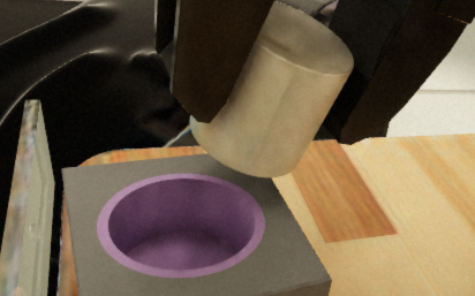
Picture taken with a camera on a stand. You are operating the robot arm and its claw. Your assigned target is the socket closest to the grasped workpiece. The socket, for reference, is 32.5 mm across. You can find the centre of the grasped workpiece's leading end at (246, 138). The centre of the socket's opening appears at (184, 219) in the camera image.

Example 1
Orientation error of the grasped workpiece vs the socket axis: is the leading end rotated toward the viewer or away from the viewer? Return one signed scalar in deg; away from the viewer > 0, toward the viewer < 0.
5

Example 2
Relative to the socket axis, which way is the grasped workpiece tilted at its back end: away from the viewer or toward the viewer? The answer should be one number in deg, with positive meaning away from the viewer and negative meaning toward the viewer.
-5

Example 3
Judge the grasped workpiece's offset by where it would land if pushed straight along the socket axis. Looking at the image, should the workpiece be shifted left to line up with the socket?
Yes

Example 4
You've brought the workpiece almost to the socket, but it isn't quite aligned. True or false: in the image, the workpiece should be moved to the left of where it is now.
True

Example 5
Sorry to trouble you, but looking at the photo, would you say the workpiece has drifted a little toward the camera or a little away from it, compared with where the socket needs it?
away

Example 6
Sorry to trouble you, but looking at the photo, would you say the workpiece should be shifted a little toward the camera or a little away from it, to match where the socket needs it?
toward

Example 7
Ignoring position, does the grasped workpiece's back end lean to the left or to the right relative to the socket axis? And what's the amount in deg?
Right, 16 degrees
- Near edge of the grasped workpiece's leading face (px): (245, 175)
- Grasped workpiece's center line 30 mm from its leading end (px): (296, 35)
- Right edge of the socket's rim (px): (255, 221)
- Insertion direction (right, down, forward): [-0.19, 0.81, 0.56]
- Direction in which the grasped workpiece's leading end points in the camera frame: [-0.47, 0.71, 0.52]
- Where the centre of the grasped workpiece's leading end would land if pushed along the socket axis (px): (242, 184)
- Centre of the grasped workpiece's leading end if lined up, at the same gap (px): (185, 169)
